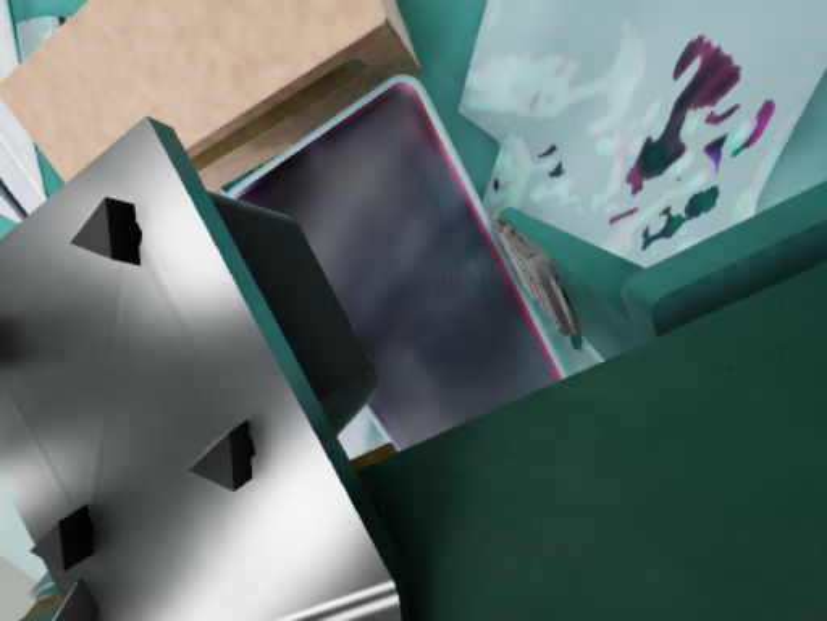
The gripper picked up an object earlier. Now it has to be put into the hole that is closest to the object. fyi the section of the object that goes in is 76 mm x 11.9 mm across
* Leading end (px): [310, 137]
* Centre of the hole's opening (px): [244, 135]
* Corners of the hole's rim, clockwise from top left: [143, 189], [341, 65], [356, 75], [174, 185]
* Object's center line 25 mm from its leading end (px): [352, 207]
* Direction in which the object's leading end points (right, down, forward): [-0.50, -0.83, -0.25]
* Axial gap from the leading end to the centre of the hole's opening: 8.3 mm
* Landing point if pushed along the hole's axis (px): [297, 110]

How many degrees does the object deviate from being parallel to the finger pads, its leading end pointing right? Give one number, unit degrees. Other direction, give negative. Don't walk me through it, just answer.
0.4

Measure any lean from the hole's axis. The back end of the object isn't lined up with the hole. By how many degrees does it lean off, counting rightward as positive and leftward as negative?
+5.1°

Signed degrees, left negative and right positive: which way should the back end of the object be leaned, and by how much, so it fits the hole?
-5.1°

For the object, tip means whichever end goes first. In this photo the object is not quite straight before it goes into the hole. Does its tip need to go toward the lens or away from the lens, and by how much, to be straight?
Toward the lens, 5.0°

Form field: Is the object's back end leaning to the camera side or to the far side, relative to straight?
The back end leans 5.0° to the camera side.

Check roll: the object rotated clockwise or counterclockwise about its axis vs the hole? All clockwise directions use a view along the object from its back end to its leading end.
Clockwise
